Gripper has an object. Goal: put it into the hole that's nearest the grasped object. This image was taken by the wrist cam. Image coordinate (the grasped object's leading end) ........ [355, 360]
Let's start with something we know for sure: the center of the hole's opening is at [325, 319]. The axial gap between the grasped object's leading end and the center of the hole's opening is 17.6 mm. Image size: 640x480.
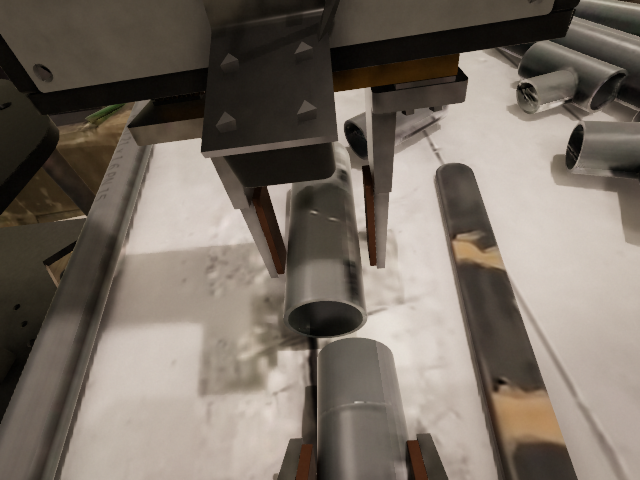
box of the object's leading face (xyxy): [317, 337, 393, 380]
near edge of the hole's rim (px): [323, 299]
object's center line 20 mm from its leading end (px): [358, 418]
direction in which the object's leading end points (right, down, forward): [0.03, -0.63, 0.78]
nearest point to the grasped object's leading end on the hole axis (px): [326, 363]
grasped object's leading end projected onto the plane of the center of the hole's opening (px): [351, 314]
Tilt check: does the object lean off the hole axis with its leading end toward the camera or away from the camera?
away
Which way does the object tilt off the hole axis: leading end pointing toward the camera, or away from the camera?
away
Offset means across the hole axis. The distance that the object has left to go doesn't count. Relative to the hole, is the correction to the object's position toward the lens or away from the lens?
Away from the lens
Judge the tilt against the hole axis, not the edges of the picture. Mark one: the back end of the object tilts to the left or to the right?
left
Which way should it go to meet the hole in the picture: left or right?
Left
